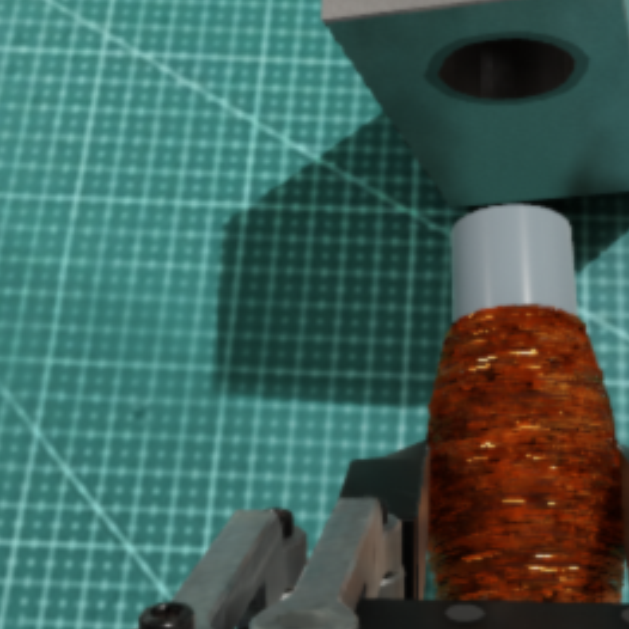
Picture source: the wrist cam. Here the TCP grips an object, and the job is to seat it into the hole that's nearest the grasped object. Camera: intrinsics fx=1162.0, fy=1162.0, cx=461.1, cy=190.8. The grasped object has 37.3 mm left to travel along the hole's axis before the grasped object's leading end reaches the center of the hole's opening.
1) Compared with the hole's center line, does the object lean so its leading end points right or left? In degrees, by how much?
Left, 1 degree
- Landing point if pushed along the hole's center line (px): (504, 70)
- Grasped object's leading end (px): (510, 232)
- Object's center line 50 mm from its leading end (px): (522, 472)
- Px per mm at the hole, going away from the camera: 2.0
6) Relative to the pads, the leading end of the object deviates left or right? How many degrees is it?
Left, 2 degrees
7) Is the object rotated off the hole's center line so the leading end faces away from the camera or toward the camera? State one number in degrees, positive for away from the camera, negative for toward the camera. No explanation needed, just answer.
9
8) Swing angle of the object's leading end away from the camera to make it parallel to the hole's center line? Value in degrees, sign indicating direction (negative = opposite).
-9
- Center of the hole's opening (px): (506, 70)
